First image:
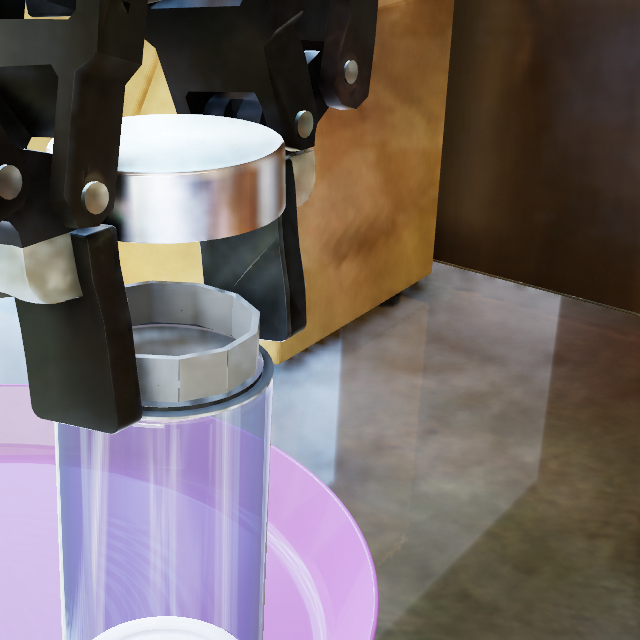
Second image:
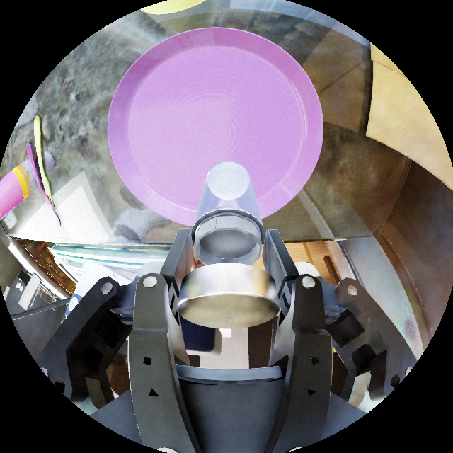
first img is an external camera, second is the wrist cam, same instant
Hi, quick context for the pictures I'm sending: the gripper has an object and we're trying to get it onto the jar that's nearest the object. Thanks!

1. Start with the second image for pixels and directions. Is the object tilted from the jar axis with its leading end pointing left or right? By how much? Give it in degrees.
0°

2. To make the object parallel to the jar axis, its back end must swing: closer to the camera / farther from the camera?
Farther

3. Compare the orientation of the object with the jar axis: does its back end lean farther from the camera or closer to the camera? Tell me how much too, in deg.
3° closer

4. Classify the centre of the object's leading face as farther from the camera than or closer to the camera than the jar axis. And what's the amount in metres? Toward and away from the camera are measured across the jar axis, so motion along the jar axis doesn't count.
0.0007 m farther

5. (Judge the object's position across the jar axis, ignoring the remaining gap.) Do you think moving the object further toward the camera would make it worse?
No
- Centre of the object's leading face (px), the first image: [169, 206]
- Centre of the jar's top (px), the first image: [164, 317]
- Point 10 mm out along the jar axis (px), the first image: [164, 269]
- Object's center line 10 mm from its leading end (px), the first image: [167, 154]
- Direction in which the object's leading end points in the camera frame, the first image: [-0.01, 0.93, 0.38]
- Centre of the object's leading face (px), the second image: [228, 291]
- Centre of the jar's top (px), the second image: [227, 252]
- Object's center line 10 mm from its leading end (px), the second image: [228, 311]
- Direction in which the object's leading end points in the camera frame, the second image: [0.01, -0.62, 0.78]
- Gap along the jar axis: 0.0227 m
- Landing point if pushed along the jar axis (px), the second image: [228, 253]
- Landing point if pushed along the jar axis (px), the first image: [168, 317]

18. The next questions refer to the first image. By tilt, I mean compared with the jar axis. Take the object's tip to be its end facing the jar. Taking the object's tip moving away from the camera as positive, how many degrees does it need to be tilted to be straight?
2°

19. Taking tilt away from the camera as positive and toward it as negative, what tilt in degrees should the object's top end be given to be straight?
-2°
